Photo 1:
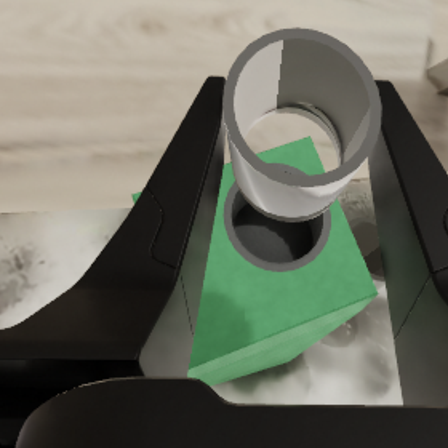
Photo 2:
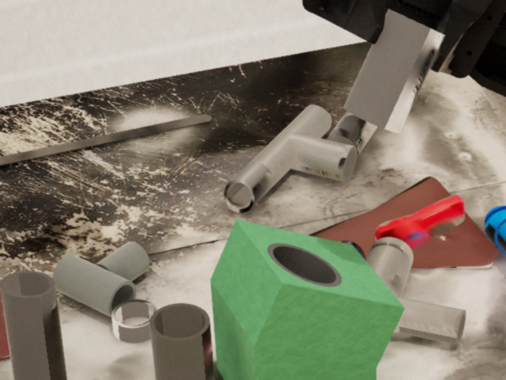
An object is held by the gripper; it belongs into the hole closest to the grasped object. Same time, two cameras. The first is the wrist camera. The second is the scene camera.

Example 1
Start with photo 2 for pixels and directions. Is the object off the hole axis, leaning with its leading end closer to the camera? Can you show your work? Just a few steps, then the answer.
If it were straight, the object would be seen about 75° from end-on
It's seen about 85° from end-on
Its tail end leans 85 - 75 = 10° farther from the camera, so its leading end points closer to the camera
So: Yes
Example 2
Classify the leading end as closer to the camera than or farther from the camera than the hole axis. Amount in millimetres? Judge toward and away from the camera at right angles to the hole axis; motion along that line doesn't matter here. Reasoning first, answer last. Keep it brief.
Photo 2: leading end at (371, 120), hole at (305, 264)
Photo 1: leading end at (288, 162), hole at (277, 215)
Let g be the gap along the axis, d the offset away from photo 2's camera, and s the offset to the right in photo 2
s ≈ 0.9 mm
In photo 2 it looks 84.9 mm out along the axis: 0.94 g + 0.34 d = 84.9
In photo 1 it looks 15.4 mm out along the axis: 0.3 g - 0.95 d - 0.03 s = 15.4
Solving: g = 86.3 mm, d = 11.0 mm
So: Farther, 11.0 mm
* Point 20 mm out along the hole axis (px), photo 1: (281, 199)
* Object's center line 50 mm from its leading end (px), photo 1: (299, 114)
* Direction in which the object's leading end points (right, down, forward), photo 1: [-0.05, 0.30, 0.95]
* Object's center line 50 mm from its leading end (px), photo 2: (410, 35)
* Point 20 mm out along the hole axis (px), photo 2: (319, 233)
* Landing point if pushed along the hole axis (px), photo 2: (309, 259)
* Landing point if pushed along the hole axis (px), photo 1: (269, 241)
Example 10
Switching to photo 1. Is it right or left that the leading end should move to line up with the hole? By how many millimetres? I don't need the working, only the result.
Right, 0.6 mm
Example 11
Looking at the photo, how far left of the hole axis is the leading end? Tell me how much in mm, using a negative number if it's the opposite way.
0.6
